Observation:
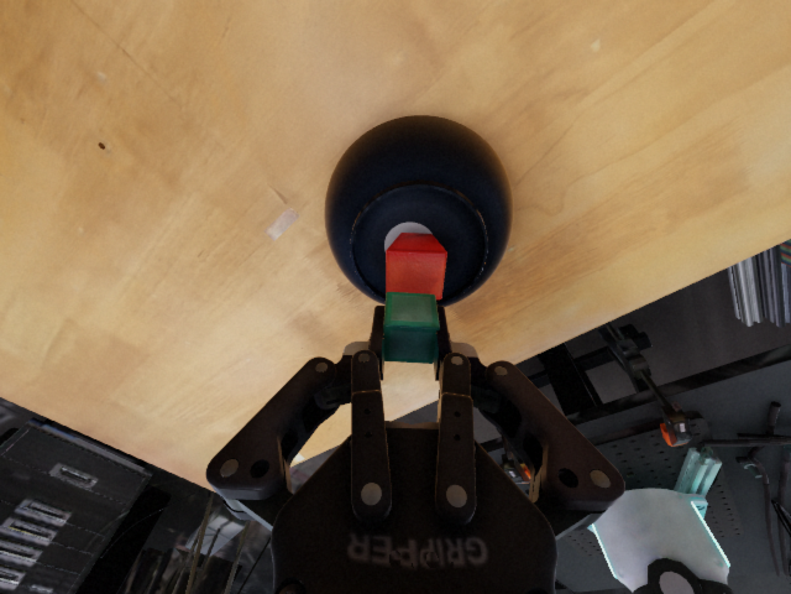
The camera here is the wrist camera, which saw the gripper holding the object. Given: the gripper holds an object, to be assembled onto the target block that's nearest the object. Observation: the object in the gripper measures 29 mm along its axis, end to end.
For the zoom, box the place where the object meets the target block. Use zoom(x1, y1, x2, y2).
zoom(320, 230, 480, 390)
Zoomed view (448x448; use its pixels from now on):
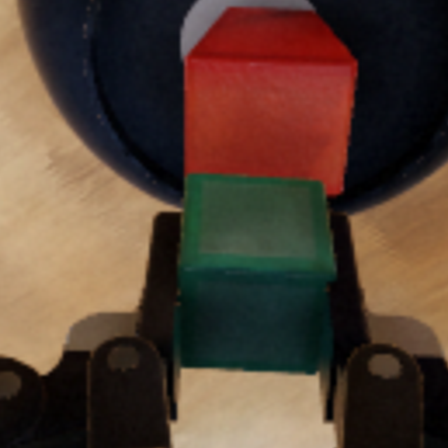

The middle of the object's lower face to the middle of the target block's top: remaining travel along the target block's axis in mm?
34.1 mm

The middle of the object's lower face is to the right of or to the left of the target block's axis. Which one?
Left

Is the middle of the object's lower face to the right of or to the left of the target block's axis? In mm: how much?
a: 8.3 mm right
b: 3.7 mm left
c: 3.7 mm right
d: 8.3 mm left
b

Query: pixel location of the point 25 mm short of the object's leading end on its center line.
[251, 308]

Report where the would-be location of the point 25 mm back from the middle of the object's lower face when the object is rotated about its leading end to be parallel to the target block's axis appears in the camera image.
[248, 306]

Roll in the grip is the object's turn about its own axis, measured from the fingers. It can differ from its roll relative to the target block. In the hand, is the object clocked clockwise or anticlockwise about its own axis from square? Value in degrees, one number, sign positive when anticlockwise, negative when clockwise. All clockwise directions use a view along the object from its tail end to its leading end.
-2.8

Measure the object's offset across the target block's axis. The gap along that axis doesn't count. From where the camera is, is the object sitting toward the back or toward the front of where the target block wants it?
back

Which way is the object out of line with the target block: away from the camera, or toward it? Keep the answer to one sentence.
It is out of line away from the camera.

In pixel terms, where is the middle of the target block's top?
[267, 130]

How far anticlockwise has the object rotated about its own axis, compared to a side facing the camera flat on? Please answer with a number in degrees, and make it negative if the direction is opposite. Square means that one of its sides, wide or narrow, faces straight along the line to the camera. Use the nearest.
-5.4

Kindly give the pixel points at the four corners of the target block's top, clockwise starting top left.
[184, 56], [358, 62], [342, 198], [185, 191]

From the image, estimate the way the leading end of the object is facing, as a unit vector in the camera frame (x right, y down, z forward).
[0.02, -0.59, 0.81]

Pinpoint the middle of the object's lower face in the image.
[250, 225]

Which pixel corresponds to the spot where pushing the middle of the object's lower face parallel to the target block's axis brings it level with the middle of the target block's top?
[251, 140]
